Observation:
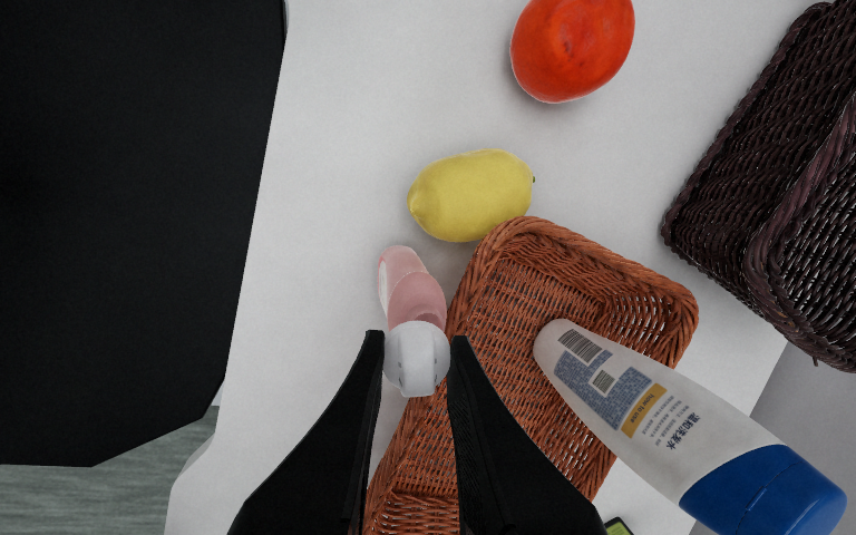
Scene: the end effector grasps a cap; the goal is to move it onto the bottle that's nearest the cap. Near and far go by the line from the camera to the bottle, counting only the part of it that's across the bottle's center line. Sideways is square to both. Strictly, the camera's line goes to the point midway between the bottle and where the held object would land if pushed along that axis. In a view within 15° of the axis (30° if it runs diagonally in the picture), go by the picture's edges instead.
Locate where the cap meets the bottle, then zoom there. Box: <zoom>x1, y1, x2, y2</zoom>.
<zoom>330, 280, 460, 410</zoom>
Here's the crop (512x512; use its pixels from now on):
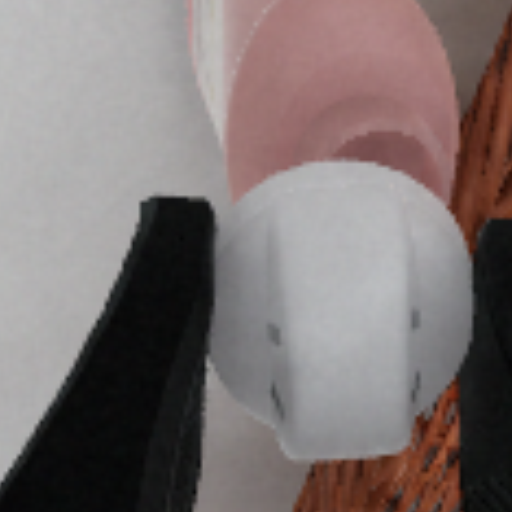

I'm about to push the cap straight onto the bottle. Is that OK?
Not yet. Tilt the cap's back end 7 degrees right, pivoting on its leading end. Move the cap 8.6 mm right and 5.8 mm farther from the camera. Then guide it straight on.

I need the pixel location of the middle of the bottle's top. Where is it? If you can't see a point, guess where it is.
[379, 191]

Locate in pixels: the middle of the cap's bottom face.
[335, 281]

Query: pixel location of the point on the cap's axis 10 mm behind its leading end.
[342, 334]

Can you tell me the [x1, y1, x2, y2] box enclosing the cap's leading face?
[200, 157, 469, 399]

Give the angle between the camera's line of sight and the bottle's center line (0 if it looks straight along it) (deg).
27

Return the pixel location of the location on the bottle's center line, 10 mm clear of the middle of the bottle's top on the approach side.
[397, 226]

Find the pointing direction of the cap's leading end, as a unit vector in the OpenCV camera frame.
[-0.10, -0.27, 0.96]

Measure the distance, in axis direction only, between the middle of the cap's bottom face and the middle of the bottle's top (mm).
25.3

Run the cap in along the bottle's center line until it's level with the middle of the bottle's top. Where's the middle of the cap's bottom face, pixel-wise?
[298, 182]

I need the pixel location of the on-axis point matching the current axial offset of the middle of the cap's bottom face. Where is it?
[429, 290]

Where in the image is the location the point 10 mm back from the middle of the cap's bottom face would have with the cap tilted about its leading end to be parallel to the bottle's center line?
[354, 331]
